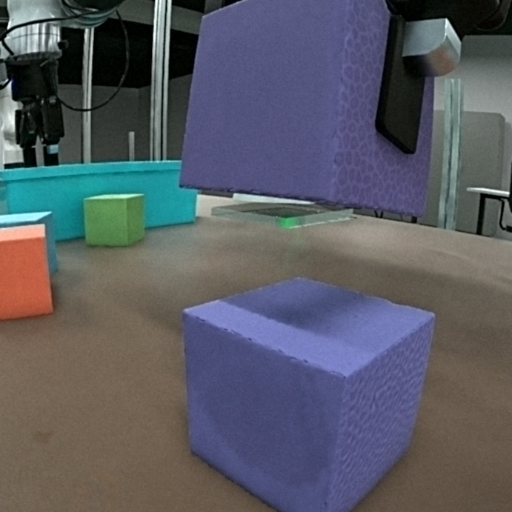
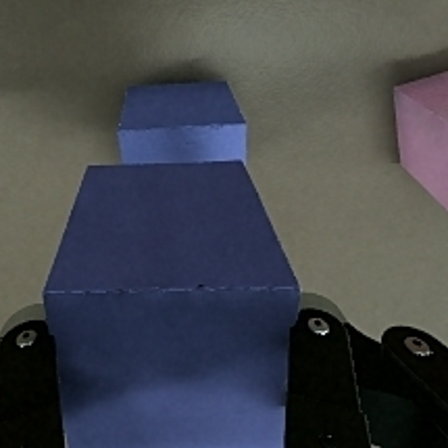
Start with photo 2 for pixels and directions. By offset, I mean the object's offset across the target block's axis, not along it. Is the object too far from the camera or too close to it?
Too close to the camera, by 4.3 mm.

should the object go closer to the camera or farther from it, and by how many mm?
farther from the camera, 4.3 mm

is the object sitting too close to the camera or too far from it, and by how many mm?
too close to the camera, 4.3 mm

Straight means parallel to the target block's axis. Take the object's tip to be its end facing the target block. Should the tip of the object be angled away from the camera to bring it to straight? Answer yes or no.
no

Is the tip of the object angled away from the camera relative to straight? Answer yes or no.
yes

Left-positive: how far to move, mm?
-9.5 mm
